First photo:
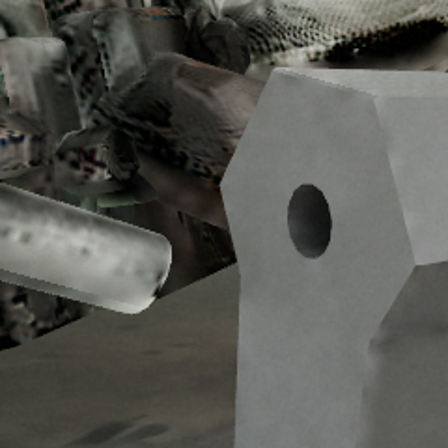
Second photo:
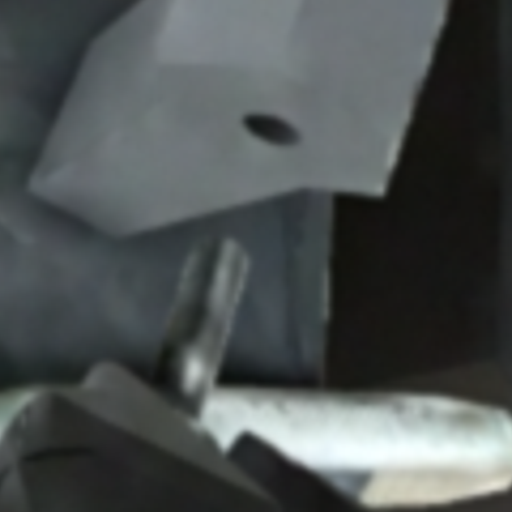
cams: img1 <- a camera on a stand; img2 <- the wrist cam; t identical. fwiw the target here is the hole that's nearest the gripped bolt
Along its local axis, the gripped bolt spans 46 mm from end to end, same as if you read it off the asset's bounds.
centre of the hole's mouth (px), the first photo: (309, 221)
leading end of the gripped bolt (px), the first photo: (150, 275)
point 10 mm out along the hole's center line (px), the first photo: (227, 231)
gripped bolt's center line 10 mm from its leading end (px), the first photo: (47, 245)
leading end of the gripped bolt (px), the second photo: (220, 256)
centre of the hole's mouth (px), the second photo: (272, 130)
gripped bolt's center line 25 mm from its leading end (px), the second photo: (177, 395)
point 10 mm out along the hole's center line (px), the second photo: (247, 193)
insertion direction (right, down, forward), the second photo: [0.37, -0.91, 0.20]
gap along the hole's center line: 19 mm
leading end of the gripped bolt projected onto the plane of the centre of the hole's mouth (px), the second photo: (266, 138)
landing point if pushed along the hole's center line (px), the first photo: (312, 251)
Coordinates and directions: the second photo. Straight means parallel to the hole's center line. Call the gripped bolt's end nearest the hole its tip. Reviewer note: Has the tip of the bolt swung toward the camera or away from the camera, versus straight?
The tip has swung 25.1° away from the camera.
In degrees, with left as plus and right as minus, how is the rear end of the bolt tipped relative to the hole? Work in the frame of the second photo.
-3.2°
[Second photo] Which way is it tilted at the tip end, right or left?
left
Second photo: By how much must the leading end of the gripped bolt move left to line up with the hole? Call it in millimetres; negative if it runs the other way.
0
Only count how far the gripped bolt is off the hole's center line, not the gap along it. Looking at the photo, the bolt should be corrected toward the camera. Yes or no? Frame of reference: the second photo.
Yes
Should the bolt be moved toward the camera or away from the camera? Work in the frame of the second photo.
toward the camera
